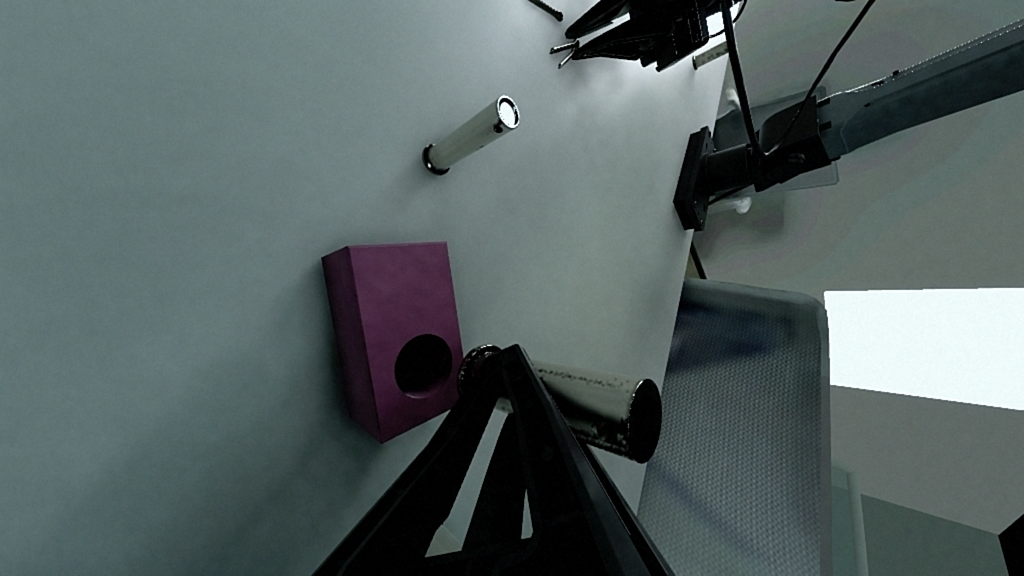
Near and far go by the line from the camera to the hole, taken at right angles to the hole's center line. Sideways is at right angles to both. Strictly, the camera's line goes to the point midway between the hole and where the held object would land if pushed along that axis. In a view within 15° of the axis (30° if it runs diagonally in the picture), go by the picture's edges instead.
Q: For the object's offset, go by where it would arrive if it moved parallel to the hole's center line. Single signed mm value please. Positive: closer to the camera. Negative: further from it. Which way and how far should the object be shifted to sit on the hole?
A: 12.6
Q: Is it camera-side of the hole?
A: No.
